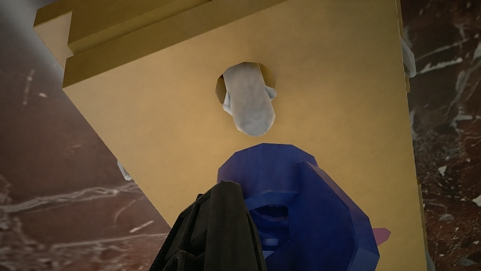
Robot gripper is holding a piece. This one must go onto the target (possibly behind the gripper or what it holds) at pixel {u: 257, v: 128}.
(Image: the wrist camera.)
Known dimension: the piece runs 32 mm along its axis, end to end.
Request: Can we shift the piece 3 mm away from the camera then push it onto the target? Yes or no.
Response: No. That move goes the wrong way. Tilt the piece's tail end 6.6° right and 2.3° away from the camera, pivoting on its leading end. Move the piece 3 mm towards the camera. Then push it straight on.
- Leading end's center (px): (268, 179)
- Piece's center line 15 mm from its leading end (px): (275, 240)
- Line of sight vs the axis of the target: 44.2°
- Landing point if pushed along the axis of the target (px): (257, 138)
